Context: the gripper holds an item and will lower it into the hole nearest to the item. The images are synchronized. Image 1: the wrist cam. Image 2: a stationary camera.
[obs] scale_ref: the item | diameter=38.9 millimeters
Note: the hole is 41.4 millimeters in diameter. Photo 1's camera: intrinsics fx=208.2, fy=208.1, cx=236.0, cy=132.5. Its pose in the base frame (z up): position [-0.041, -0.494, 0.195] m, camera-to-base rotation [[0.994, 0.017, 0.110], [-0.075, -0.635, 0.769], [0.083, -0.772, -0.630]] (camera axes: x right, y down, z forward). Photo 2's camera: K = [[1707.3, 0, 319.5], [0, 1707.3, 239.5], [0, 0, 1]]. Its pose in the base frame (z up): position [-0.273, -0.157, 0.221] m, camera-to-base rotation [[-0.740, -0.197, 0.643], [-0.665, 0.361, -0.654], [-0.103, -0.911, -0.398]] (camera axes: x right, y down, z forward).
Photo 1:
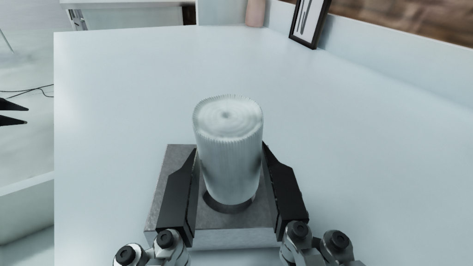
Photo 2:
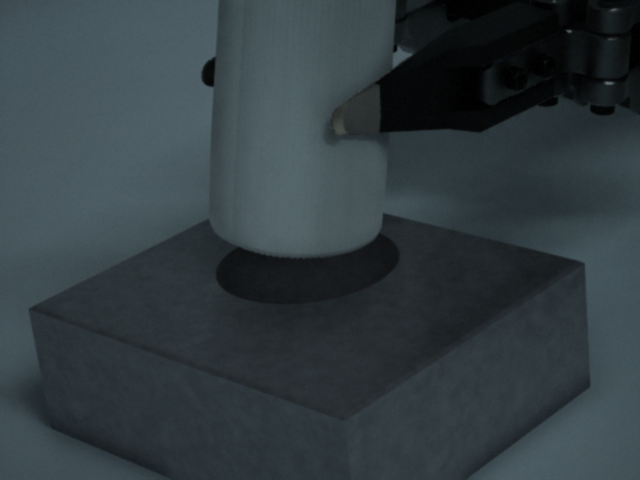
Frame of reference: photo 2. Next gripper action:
Tilt the item's tail end 9 degrees to the left, pivoting on its lower end. Move the item 1.7 mm to the right and 1.4 mm toward the viewer. Then guide it straight in.
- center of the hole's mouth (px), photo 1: (228, 187)
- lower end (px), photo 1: (232, 180)
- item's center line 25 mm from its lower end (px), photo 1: (230, 159)
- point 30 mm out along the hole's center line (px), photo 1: (231, 159)
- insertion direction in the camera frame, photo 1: [-0.08, 0.77, 0.63]
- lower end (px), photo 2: (295, 228)
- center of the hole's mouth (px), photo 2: (307, 262)
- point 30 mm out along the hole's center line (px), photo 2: (292, 136)
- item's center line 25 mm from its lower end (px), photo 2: (301, 121)
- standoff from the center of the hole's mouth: 8.0 mm
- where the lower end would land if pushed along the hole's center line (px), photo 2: (299, 261)
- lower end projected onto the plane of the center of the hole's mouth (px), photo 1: (231, 187)
